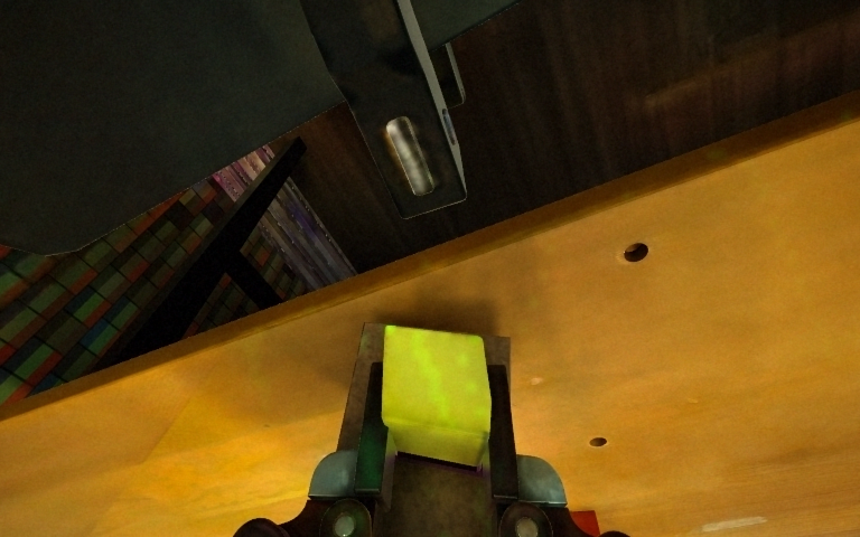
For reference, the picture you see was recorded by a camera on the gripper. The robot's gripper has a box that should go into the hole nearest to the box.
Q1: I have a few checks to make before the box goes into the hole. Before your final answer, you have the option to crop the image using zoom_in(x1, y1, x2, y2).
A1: zoom_in(320, 350, 500, 530)
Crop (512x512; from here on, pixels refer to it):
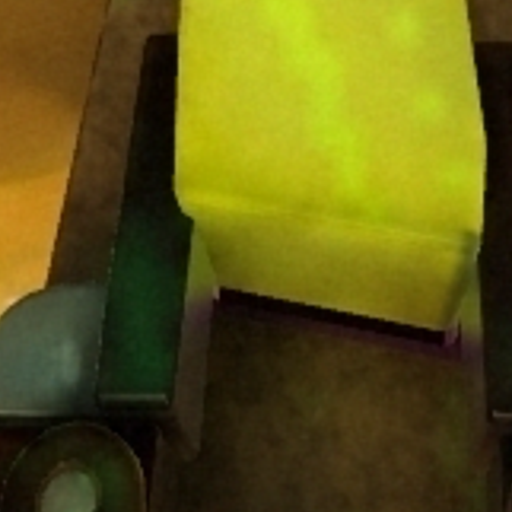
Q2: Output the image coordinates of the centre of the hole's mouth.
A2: (329, 196)
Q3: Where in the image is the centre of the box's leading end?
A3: (324, 185)
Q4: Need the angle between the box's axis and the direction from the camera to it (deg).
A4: 17 degrees
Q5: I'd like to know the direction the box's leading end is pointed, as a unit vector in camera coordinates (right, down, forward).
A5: [0.02, 0.59, 0.81]
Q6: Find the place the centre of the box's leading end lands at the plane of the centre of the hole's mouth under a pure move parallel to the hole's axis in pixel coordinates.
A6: (324, 199)
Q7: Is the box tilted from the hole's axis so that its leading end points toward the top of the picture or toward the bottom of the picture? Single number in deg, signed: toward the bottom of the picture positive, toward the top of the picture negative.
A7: 4
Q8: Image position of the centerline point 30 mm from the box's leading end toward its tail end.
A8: (321, 91)
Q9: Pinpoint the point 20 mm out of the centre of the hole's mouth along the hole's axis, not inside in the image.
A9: (330, 154)
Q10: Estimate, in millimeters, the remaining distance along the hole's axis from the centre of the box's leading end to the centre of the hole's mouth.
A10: Hard to tell when looking along the axis: roughly 0 to 15 mm. A side view would help.
